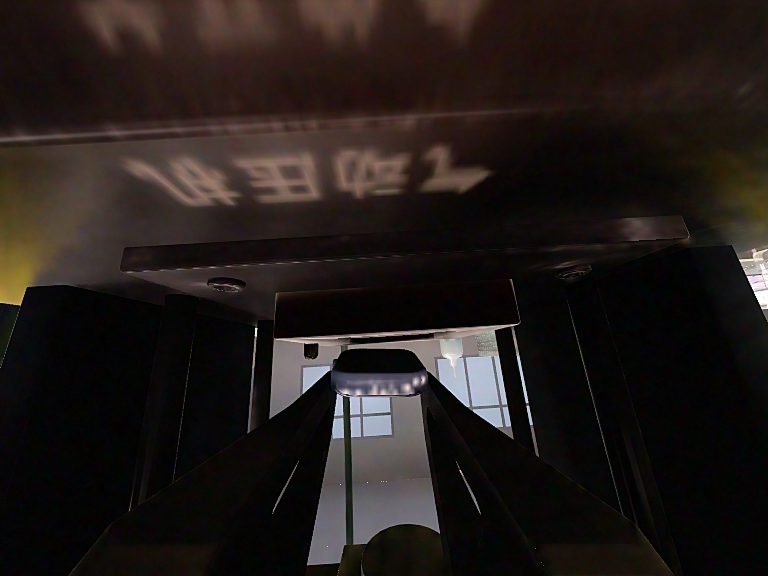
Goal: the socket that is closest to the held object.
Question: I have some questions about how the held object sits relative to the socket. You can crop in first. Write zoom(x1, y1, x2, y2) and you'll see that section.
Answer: zoom(180, 160, 480, 460)
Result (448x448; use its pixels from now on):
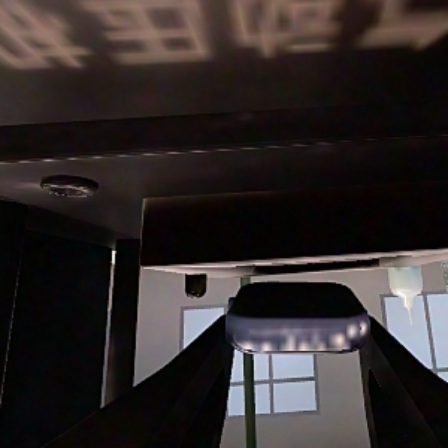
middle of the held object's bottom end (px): [296, 295]
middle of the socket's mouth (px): [319, 267]
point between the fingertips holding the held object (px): [297, 331]
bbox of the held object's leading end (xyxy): [220, 280, 376, 318]
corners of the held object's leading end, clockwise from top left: [242, 280], [347, 280], [376, 318], [220, 318]
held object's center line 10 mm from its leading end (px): [296, 328]
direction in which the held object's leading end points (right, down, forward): [0.02, -1.00, 0.03]
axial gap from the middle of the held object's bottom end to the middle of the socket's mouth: 8.2 mm
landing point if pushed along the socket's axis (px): [295, 268]
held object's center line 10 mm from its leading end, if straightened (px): [298, 330]

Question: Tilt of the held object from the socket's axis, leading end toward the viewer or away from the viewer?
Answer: toward

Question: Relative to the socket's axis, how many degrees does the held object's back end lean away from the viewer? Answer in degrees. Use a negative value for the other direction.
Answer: 13

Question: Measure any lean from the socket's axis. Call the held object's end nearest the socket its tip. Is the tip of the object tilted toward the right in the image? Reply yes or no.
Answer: yes

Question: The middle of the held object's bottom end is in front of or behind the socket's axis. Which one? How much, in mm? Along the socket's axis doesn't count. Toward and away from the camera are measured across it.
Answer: Unclear from this view: probably between 19.0 mm in front and 10.0 mm behind. A closer look or another angle would help.

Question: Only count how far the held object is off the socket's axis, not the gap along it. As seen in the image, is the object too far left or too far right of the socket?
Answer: Too far left

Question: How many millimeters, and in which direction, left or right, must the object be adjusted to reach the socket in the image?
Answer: 7.6 mm, right
